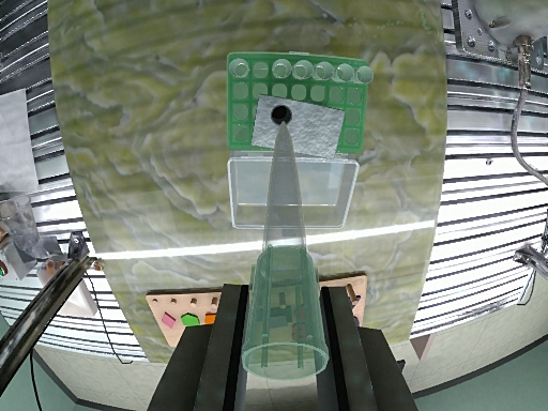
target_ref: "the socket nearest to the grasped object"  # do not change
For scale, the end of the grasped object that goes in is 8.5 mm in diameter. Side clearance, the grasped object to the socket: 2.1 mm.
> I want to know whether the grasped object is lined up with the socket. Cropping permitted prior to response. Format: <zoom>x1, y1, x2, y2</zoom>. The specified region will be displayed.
<zoom>230, 70, 340, 180</zoom>
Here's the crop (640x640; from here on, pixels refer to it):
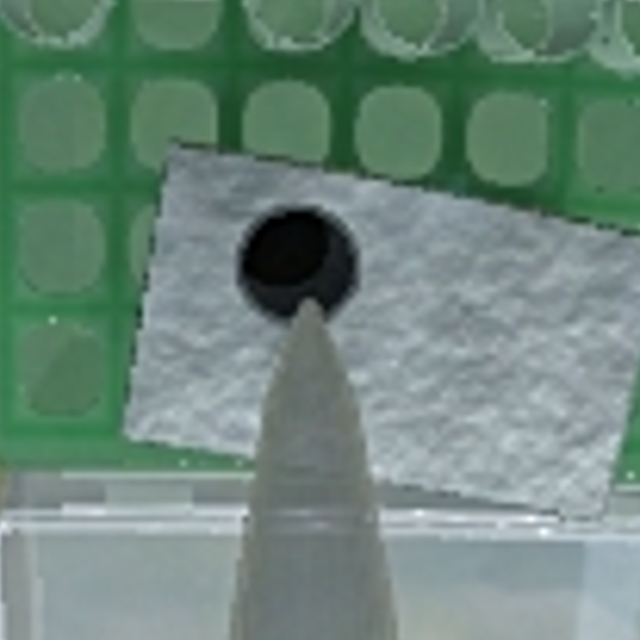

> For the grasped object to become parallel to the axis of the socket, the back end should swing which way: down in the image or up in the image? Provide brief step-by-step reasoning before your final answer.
Leading end at x=309, y=308
50 mm back along its center line: x=311, y=464
If it were straight, that would be at x=349, y=377
The difference has a component of 88.5 px down in the image
At about 12.38 px/mm, that's 88.5 / 12.38 = 7.1 mm
Its back end leans asin(7.1 / 50) = 8° that way, so its leading end points up in the image
Answer: up

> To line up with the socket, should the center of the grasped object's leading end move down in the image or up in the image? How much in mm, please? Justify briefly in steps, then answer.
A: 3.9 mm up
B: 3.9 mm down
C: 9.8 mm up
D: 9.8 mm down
Leading end at x=309, y=308, socket at x=298, y=265
Gap along the axis ≈ 9.6 mm
Pushed straight in, it lands at x=303, y=299
Its miss has a component of 33.5 px down in the image
Scale that way ≈ 8.67 px/mm
Offset = 33.5 / 8.67 = 3.9 mm
Answer: A

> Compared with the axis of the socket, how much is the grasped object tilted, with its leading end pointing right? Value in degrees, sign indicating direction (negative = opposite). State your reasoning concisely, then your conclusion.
Leading end at x=309, y=308
50 mm back along its center line: x=311, y=464
If it were straight, that would be at x=349, y=377
The difference has a component of 36.8 px left
At about 12.65 px/mm, that's 36.8 / 12.65 = 2.9 mm
Its back end leans asin(2.9 / 50) = 3° that way, so its leading end points right
Answer: 3
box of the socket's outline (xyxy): [242, 210, 354, 320]
